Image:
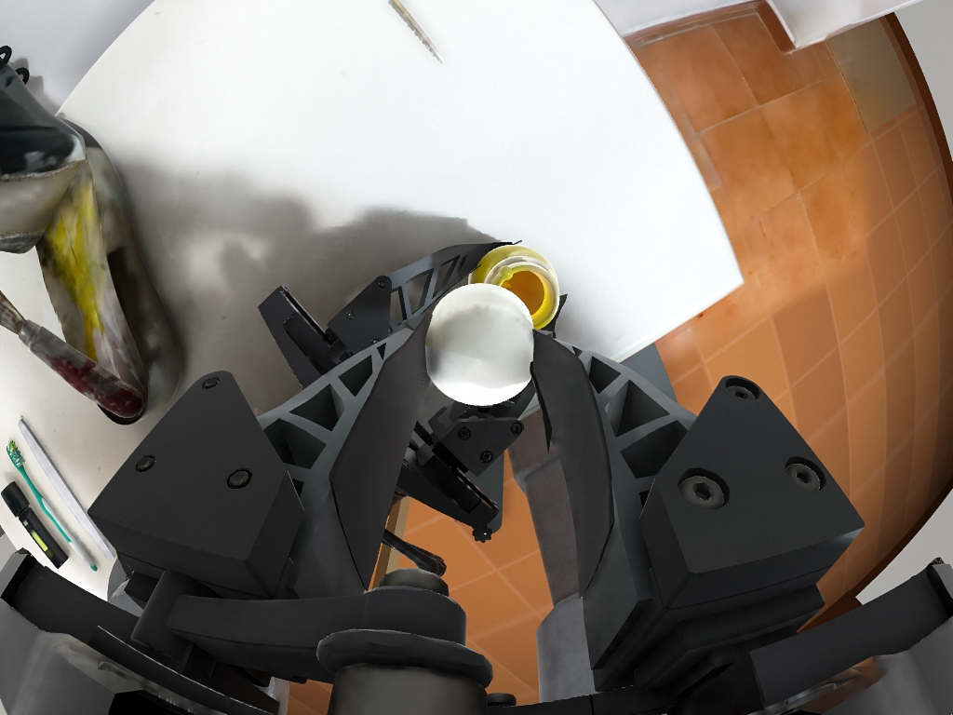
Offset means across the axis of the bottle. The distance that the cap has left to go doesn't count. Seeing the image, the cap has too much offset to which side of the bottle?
The left

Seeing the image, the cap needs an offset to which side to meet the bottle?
The right

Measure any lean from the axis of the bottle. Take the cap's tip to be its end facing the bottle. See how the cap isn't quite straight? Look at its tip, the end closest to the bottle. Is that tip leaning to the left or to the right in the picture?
Right

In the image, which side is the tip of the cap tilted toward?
Right

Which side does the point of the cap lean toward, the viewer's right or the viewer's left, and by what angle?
The viewer's right, 3.2°

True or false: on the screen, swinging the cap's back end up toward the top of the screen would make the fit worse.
False

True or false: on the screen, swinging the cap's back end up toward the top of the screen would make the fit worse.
False

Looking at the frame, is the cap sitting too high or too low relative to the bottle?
Too low
